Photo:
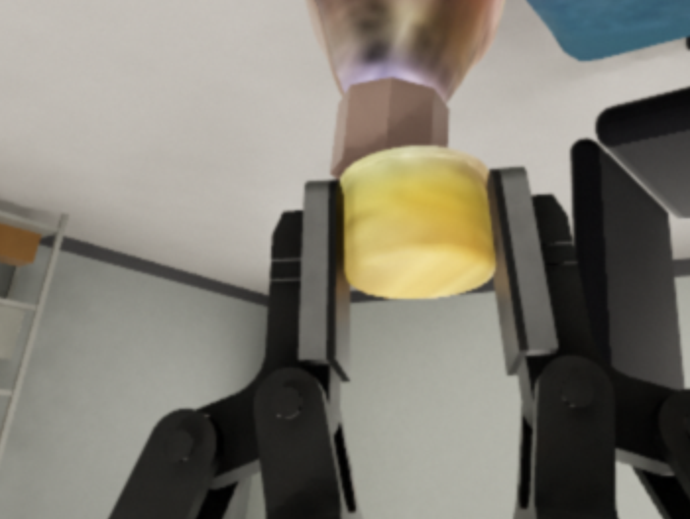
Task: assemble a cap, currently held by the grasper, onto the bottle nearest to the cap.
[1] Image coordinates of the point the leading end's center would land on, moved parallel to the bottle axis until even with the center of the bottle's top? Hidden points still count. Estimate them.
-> [414, 167]
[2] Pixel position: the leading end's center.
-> [413, 182]
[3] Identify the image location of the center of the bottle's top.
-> [387, 177]
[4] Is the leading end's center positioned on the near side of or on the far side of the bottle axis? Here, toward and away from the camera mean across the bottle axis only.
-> Near side
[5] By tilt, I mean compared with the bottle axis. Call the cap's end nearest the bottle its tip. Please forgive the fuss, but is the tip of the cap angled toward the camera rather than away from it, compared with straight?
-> No
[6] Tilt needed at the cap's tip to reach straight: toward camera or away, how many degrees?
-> Toward, 4°
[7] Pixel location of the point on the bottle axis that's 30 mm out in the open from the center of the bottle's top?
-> [376, 306]
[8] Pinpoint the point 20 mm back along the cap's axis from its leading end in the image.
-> [420, 269]
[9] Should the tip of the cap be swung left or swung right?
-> It should be swung right.
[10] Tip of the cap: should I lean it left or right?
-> Right.
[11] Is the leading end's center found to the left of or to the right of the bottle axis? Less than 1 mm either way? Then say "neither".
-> Right
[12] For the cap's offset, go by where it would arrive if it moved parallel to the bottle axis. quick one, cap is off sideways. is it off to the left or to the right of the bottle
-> to the right
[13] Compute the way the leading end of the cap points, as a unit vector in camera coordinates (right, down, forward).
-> [-0.03, -0.89, 0.45]
